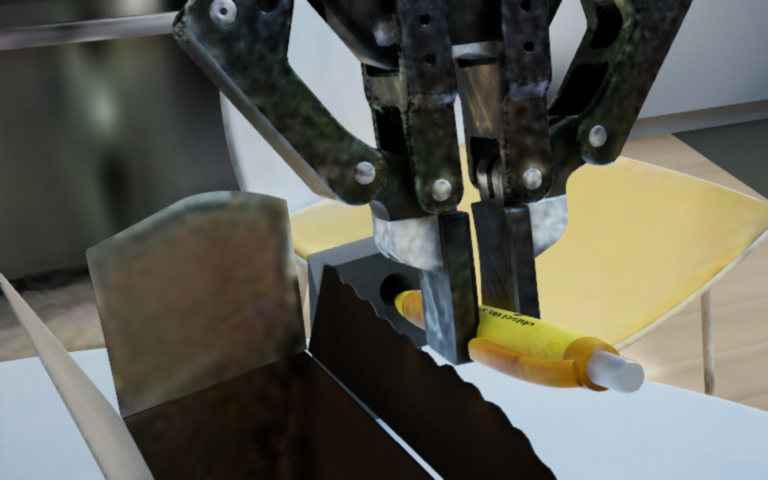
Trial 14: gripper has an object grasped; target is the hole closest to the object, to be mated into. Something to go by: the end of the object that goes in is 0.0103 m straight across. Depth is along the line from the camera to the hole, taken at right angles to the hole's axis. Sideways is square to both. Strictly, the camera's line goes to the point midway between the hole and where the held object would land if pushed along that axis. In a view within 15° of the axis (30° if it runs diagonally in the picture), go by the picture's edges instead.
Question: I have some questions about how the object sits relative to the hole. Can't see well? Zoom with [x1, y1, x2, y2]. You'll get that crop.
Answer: [360, 260, 460, 360]
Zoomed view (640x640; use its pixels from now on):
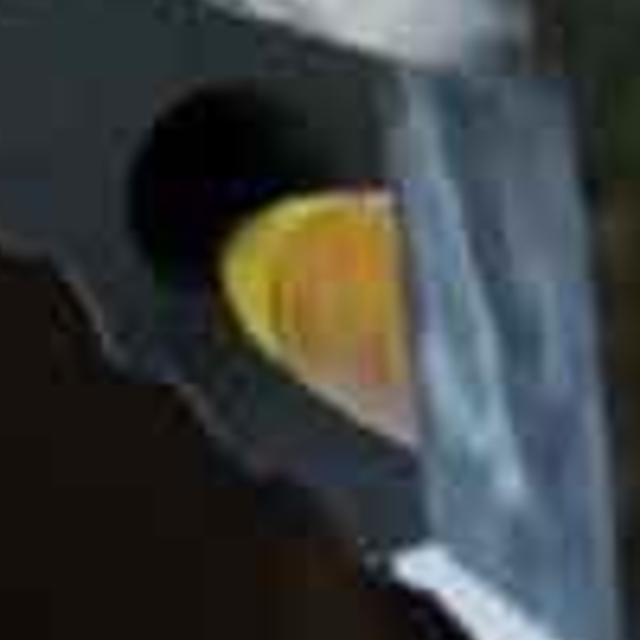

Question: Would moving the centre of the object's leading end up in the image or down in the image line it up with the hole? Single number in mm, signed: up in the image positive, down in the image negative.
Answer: 2.5

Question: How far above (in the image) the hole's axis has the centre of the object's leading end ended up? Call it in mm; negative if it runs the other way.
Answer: -2.5

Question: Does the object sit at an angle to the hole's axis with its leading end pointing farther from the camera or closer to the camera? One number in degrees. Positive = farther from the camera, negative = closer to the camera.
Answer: 0

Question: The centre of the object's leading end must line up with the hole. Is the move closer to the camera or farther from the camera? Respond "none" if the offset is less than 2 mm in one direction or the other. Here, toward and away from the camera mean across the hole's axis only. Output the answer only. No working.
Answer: Closer

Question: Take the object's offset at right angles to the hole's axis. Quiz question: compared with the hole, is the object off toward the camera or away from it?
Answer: Away from it
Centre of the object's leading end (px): (269, 265)
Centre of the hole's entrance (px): (237, 196)
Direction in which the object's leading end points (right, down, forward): [-0.30, -0.05, 0.95]

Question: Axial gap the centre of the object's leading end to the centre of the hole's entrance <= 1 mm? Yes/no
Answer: Yes
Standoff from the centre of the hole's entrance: 0.6 mm
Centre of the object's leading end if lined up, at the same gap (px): (240, 198)
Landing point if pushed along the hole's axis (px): (265, 263)
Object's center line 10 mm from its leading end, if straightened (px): (332, 292)
